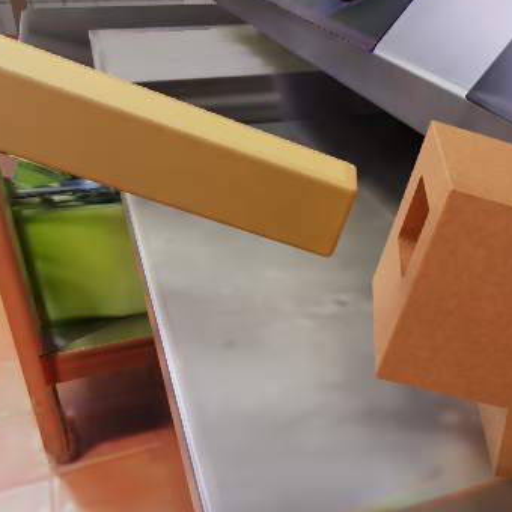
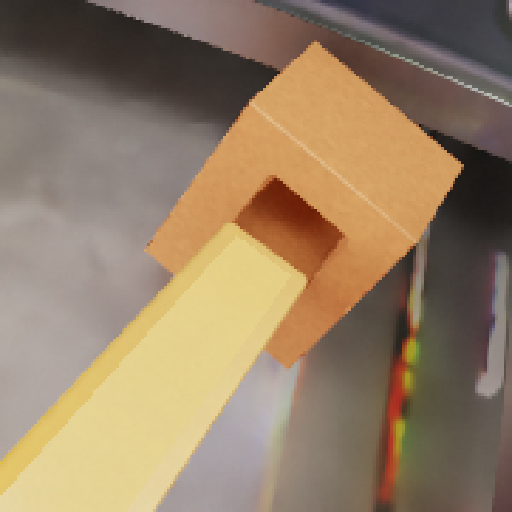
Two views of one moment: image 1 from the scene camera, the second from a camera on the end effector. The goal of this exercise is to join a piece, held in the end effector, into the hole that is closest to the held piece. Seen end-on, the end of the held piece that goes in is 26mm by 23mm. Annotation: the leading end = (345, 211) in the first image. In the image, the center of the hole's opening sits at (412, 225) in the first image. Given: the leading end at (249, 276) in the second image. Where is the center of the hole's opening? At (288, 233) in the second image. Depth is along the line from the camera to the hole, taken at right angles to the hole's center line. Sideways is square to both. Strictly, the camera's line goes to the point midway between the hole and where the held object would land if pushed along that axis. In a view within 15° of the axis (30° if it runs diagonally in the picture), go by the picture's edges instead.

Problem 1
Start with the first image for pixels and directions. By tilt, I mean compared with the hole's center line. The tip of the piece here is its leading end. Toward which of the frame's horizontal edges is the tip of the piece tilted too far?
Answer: Toward the bottom edge

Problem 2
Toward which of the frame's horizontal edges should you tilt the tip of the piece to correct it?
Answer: Toward the top edge

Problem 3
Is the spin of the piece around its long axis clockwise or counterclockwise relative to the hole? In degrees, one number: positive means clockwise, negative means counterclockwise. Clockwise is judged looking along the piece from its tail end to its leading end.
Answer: -5

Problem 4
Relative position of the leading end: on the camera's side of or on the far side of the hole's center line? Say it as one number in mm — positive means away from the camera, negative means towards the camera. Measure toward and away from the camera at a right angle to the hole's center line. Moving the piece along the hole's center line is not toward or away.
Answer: 1.2

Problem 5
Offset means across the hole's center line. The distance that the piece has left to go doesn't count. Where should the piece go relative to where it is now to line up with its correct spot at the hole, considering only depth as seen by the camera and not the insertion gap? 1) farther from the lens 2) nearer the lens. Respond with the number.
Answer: 2

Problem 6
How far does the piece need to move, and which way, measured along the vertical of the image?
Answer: 1.2 mm toward the top

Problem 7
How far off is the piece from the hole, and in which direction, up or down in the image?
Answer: 1.2 mm down

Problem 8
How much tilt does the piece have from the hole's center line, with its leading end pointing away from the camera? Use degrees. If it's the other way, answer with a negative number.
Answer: 2

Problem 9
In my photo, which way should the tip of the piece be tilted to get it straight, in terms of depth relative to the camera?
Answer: Toward the camera
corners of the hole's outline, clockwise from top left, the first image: (421, 173), (429, 210), (401, 281), (397, 237)
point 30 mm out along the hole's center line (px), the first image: (317, 199)
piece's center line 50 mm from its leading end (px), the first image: (183, 155)
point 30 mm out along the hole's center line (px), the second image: (238, 294)
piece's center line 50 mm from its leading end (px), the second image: (160, 390)
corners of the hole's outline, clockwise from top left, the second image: (270, 172), (351, 240), (303, 291), (227, 227)
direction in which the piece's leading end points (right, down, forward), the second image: [0.40, -0.52, 0.75]
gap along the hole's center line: 20.8 mm
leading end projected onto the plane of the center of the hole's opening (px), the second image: (283, 235)
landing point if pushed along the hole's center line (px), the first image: (410, 229)

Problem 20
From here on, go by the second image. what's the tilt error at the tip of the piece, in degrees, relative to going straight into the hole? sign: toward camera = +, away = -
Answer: -4°

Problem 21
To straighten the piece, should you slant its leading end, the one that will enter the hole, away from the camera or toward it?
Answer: toward
